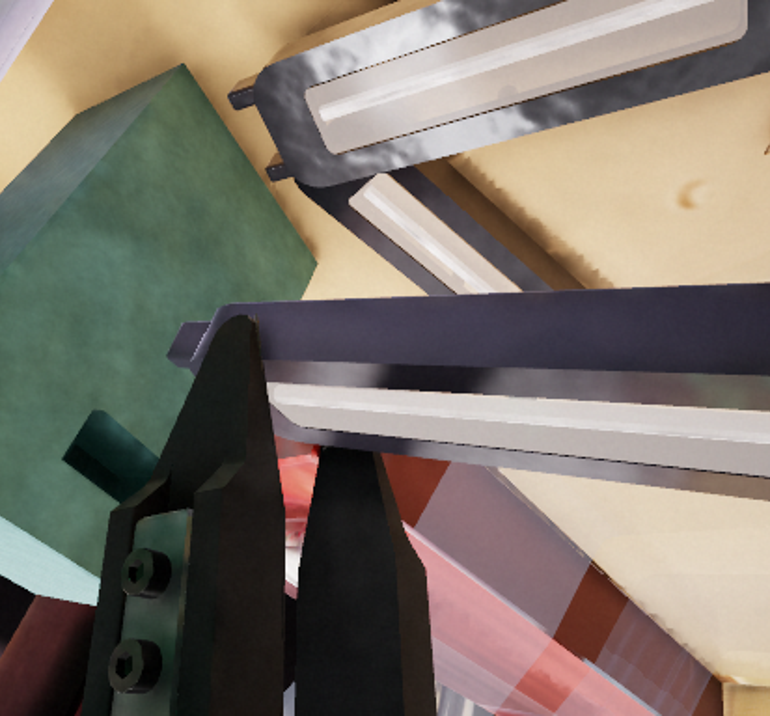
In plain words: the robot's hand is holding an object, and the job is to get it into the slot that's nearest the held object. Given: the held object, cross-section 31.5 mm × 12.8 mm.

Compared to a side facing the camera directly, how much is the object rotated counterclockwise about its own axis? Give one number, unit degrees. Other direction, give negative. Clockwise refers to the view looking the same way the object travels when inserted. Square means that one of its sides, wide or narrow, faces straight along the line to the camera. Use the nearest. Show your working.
Across its leading end, its midline runs from [203, 389] to [220, 354]
Square to the camera, that would run from [210, 392] to [213, 350]
So it's rolled about 30° clockwise
Answer: -30
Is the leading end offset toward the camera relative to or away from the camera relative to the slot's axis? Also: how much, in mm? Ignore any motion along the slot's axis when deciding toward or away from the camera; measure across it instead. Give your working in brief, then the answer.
Leading end at [212, 371], slot at [130, 472]
Gap along the axis ≈ 29.6 mm
Pushed straight in, it lands at [117, 381]
Its miss has a component of 11.4 px toward the camera
Scale that way ≈ 3.62 px/mm
Offset = 11.4 / 3.62 = 3.1 mm
Answer: toward, 3.1 mm
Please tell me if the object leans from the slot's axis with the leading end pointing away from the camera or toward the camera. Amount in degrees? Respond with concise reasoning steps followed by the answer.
If it were straight, the object would be seen about 46° from end-on
It's seen about 43° from end-on
Its back end leans 46 - 43 = 3° toward the camera, so its leading end points away from the camera
Answer: away, 3°
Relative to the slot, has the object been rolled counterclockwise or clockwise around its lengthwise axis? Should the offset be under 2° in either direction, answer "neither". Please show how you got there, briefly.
Across its leading end, its midline runs from [203, 389] to [220, 354]
Matched to the slot, that would run from [201, 388] to [222, 355]
So it's rolled about 7° counterclockwise
Answer: counterclockwise
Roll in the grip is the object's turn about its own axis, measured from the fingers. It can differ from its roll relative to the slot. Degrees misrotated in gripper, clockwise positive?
+8°
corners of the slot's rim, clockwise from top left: [96, 403], [187, 482], [162, 535], [61, 459]
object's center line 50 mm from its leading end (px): [433, 382]
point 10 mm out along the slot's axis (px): [160, 472]
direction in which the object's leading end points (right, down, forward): [-0.81, -0.02, 0.59]
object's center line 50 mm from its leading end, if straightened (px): [438, 347]
